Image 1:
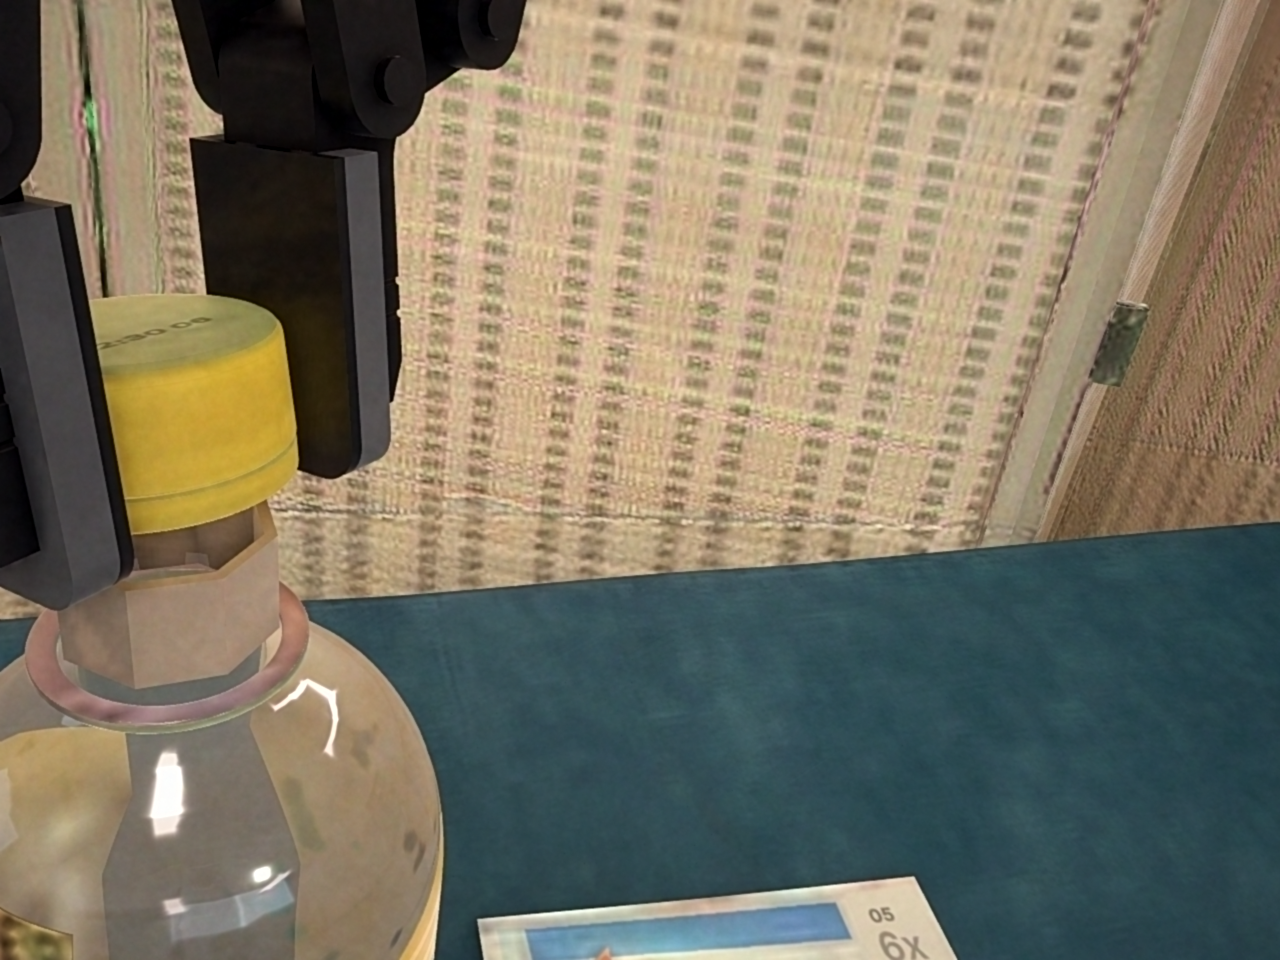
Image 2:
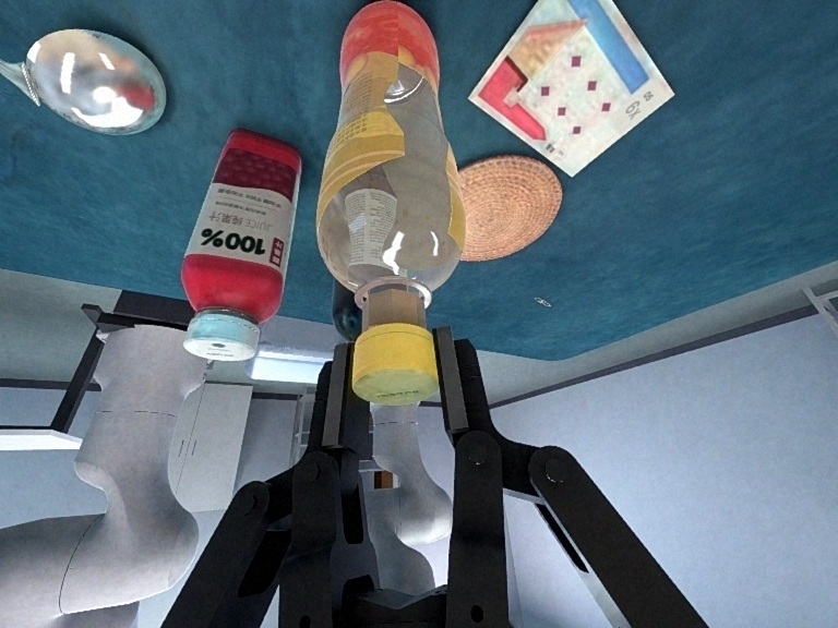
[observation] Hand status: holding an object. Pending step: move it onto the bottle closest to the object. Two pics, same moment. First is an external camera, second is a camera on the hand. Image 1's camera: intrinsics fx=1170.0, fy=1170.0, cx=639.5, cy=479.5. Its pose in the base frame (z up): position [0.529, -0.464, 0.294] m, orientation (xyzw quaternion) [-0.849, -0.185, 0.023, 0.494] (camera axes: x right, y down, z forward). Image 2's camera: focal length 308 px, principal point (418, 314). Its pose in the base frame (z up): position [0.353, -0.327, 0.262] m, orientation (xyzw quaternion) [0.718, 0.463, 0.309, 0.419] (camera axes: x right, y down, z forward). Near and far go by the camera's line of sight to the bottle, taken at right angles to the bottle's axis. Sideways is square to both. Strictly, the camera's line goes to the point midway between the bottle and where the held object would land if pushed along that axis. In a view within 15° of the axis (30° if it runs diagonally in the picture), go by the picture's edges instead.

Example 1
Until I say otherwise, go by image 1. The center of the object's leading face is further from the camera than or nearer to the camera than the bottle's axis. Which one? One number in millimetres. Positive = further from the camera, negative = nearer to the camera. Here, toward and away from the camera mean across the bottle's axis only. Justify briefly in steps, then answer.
Image 1: leading end at (158, 476), bottle at (164, 524)
Image 2: leading end at (396, 346), bottle at (394, 335)
Let g be the gap along the axis, d the offset away from image 1's camera, and s the offset to the right in image 1
s ≈ -0.2 mm
In image 1 it looks 5.4 mm out along the axis: 0.83 g + 0.56 d = 5.4
In image 2 it looks 4.1 mm out along the axis: 0.92 g - 0.37 d + 0.16 s = 4.1
Solving: g = 5.2 mm, d = 1.9 mm
Answer: +1.9

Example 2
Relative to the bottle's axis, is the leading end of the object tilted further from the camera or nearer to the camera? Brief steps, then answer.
If it were straight, the object would be seen about 58° from end-on
It's seen about 68° from end-on
Its tail end leans 68 - 58 = 10° further from the camera, so its leading end points nearer to the camera
Answer: nearer

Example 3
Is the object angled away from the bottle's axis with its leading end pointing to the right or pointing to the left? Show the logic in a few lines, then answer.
Leading end at (158, 476)
10 mm back along its center line: (145, 391)
If it were straight, that would be at (152, 396)
The difference has a component of 7.3 px to the left
At about 10.05 px/mm, that's 7.3 / 10.05 = 0.7 mm
Its tail end leans asin(0.7 / 10) = 4° that way, so its leading end points to the right
Answer: right
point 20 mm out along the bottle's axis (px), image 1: (152, 365)
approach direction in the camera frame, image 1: [-0.14, 0.85, 0.51]
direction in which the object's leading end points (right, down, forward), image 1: [-0.02, 0.91, 0.40]
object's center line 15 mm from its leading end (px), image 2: (397, 383)
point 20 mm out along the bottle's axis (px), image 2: (395, 387)
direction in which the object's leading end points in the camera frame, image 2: [-0.06, -0.79, 0.61]
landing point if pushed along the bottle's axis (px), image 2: (395, 333)
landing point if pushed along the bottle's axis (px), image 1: (161, 515)

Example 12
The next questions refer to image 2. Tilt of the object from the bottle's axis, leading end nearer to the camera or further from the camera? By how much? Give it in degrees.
further, 10°

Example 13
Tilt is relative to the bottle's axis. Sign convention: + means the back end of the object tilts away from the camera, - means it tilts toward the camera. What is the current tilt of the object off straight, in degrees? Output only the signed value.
-10

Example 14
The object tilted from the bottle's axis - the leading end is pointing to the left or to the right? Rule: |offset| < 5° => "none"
none

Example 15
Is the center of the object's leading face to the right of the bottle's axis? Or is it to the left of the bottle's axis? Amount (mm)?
right, 0.6 mm
